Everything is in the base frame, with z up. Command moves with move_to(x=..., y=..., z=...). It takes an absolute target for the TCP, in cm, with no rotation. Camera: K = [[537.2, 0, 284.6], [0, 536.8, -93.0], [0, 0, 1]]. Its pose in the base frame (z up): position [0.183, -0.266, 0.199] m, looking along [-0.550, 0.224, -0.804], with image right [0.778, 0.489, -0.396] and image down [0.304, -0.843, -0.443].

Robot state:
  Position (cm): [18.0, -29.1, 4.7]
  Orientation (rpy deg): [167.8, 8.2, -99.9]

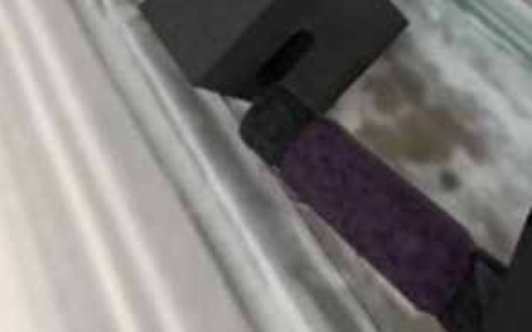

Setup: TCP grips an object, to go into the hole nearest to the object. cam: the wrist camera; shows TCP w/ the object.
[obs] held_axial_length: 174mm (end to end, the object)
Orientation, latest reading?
[167.8, 8.2, -99.9]
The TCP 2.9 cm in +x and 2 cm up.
move_to(x=20.9, y=-29.1, z=6.7)
